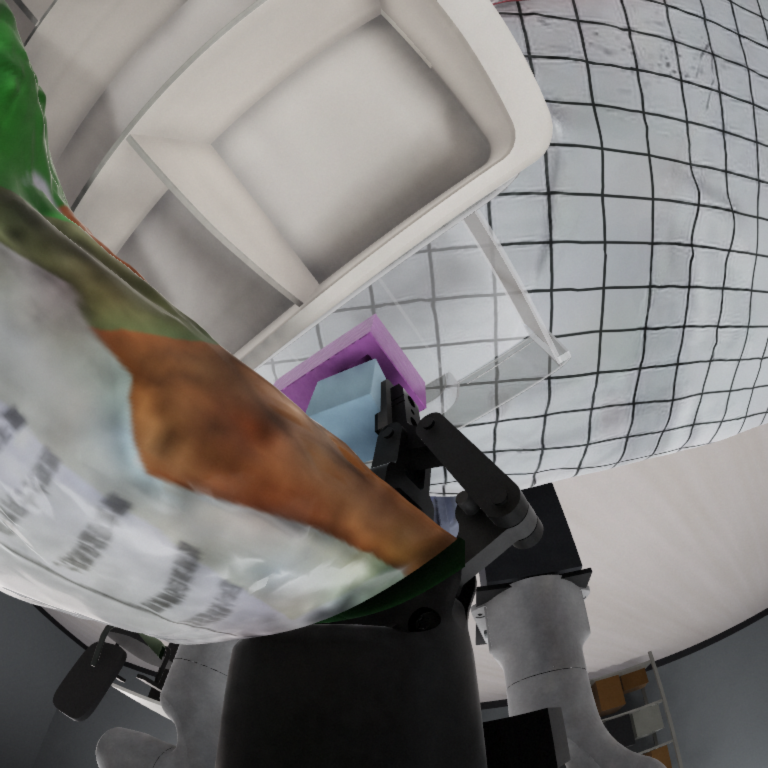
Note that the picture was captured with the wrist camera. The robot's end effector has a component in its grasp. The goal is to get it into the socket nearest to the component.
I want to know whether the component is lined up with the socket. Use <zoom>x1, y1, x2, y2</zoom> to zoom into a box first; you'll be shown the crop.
<zoom>280, 320, 430, 470</zoom>
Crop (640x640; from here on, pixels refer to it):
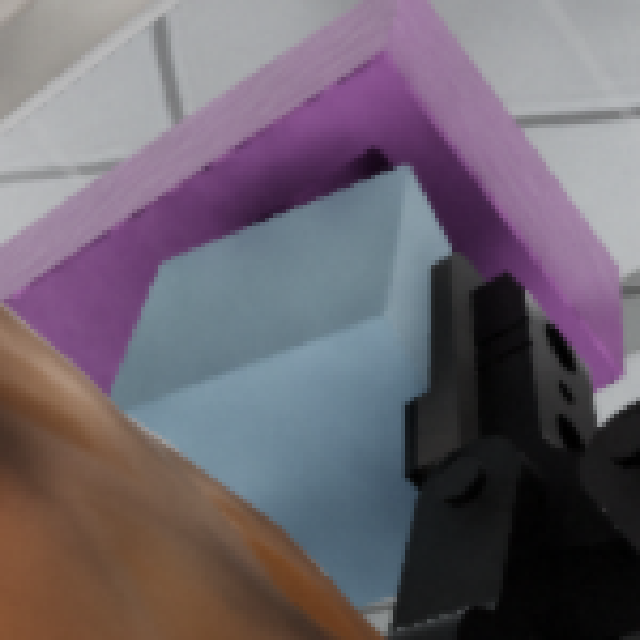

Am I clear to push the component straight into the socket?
Not yet. Roll the component 10.1 deg anticlockwise, as seen from its rear end. Shift the component 4 mm further from the camera. Then slide it straight in.

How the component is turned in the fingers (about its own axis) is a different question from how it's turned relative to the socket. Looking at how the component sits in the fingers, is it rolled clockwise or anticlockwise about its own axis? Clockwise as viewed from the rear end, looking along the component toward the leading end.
clockwise

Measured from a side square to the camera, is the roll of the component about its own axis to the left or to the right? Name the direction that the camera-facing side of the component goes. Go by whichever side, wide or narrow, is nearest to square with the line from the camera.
left

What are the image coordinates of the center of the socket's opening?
[345, 319]

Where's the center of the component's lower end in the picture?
[343, 324]

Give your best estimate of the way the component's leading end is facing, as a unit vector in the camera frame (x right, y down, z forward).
[0.05, -0.50, 0.87]

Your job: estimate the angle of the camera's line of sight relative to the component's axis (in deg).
32.2 deg

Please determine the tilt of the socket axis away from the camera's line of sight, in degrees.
30.6 deg

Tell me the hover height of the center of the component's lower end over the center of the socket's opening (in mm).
8 mm

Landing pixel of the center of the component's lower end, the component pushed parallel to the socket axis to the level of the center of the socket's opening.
[350, 293]

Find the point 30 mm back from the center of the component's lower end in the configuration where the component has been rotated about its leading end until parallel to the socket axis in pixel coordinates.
[311, 457]

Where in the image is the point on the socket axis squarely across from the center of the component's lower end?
[338, 351]
